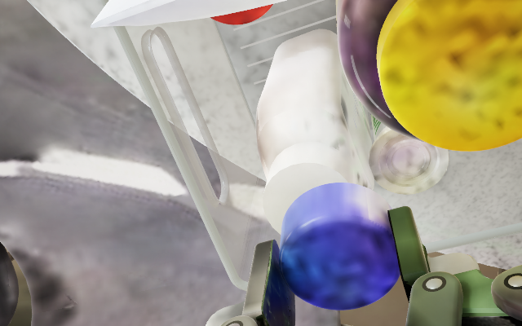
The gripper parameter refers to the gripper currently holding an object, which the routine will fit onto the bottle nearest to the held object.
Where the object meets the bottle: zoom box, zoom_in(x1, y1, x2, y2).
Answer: zoom_in(170, 26, 470, 326)
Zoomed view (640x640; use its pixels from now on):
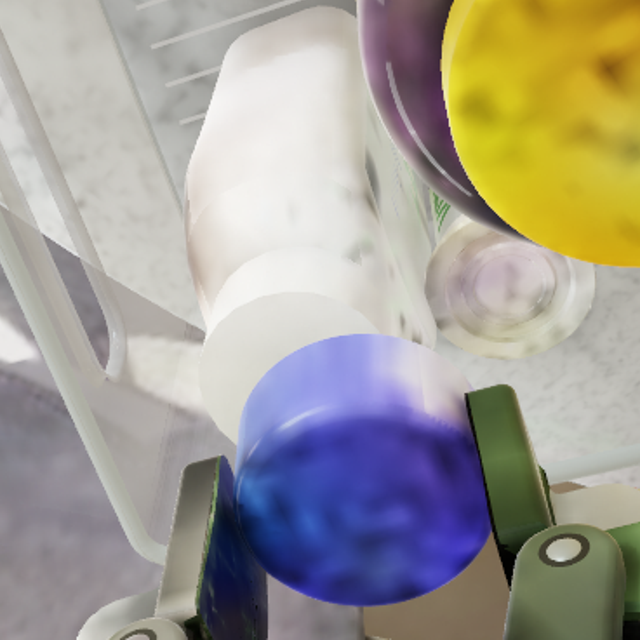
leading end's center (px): (361, 438)
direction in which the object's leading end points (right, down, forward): [0.06, -0.55, 0.83]
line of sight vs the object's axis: 40°
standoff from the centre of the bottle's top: 29.4 mm
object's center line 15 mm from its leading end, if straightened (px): (362, 496)
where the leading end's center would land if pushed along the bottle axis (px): (359, 342)

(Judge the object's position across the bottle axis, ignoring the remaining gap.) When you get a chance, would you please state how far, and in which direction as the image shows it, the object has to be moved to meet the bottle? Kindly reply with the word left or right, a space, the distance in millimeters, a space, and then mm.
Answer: left 10.6 mm

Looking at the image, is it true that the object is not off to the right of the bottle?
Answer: No

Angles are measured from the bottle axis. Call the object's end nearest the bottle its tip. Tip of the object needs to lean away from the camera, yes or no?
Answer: Yes

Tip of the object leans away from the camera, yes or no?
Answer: No

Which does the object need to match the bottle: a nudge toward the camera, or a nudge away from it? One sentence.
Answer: It needs a nudge away from the camera.

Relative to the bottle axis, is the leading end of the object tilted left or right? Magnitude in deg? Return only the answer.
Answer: left, 2°
